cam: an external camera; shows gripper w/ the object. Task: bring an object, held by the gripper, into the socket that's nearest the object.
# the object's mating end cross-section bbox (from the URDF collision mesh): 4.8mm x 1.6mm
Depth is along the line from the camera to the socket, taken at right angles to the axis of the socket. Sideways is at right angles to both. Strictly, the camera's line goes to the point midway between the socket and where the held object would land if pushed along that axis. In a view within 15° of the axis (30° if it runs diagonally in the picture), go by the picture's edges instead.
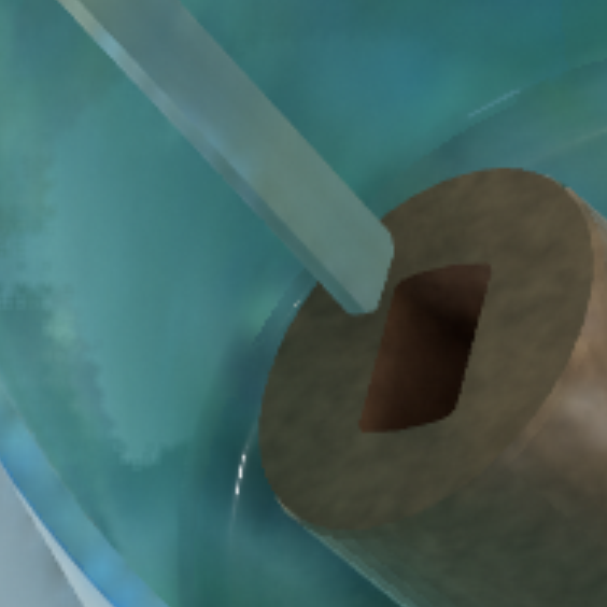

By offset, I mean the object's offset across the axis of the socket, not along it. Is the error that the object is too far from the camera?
No
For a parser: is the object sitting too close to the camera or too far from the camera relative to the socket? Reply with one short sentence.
It is too close to the camera.
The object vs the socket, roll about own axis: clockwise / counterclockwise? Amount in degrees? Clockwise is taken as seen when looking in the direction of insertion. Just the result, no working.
Clockwise, 3°
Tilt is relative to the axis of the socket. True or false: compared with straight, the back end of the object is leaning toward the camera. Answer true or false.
true
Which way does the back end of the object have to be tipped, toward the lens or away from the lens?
Away from the lens
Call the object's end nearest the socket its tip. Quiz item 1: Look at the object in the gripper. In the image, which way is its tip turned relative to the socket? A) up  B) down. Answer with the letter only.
B
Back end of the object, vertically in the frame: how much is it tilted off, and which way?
5°, up
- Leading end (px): [375, 279]
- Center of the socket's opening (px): [424, 347]
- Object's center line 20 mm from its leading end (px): [166, 58]
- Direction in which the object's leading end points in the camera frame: [0.44, 0.52, 0.73]
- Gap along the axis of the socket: 6.1 mm
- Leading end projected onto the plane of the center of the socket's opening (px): [453, 345]
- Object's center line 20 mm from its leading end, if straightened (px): [115, 61]
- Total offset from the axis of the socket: 1.9 mm
